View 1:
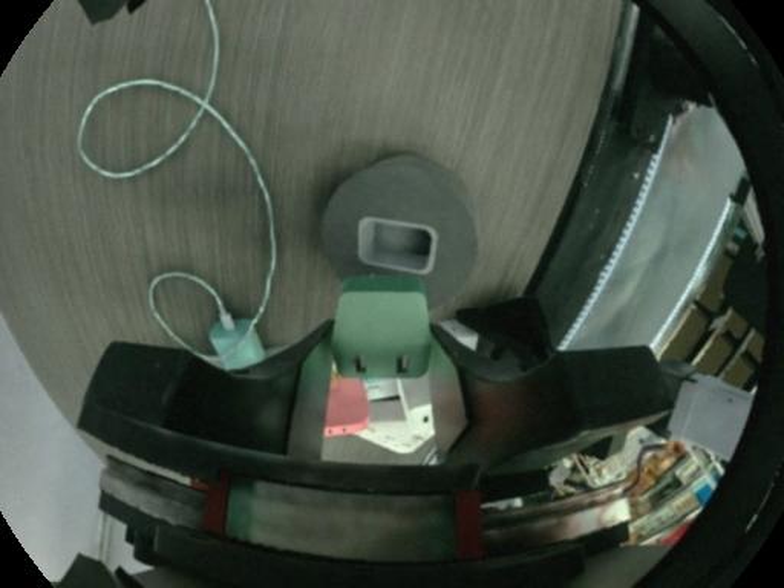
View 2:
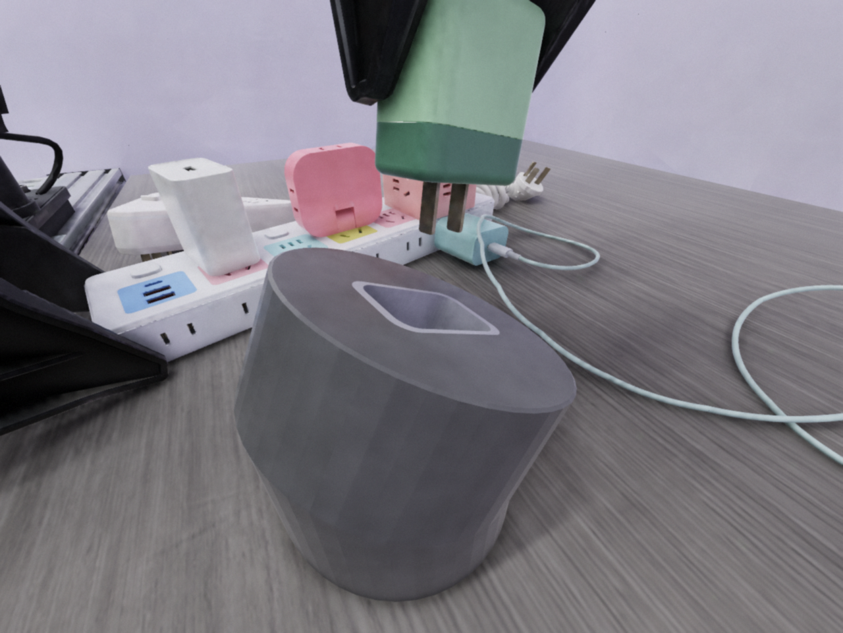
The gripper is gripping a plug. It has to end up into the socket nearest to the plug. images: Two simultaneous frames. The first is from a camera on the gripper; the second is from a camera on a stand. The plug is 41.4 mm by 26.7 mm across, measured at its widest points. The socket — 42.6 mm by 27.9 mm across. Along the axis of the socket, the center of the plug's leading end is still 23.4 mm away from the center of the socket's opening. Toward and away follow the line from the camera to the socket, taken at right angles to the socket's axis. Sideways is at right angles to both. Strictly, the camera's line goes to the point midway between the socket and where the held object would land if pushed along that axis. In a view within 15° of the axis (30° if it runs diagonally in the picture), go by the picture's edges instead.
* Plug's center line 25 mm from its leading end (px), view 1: (383, 306)
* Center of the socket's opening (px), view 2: (430, 308)
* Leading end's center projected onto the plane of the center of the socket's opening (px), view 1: (394, 259)
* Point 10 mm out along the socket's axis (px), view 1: (391, 252)
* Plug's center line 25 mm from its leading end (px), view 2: (450, 148)
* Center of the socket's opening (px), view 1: (395, 245)
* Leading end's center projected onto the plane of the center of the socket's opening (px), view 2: (414, 295)
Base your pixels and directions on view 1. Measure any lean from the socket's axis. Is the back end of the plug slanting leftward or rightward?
It slants rightward.
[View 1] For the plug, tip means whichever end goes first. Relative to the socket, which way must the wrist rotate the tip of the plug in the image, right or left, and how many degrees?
Right, 17 degrees
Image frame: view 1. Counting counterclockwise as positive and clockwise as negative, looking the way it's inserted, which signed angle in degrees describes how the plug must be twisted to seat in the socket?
-3°
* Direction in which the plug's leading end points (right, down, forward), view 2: [-0.10, 0.91, 0.41]
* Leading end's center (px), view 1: (384, 276)
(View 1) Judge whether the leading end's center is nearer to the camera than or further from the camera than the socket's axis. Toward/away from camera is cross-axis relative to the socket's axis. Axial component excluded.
Further
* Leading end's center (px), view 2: (440, 232)
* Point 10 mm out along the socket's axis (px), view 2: (442, 281)
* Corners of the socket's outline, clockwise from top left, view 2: (356, 283), (446, 295), (497, 331), (406, 328)
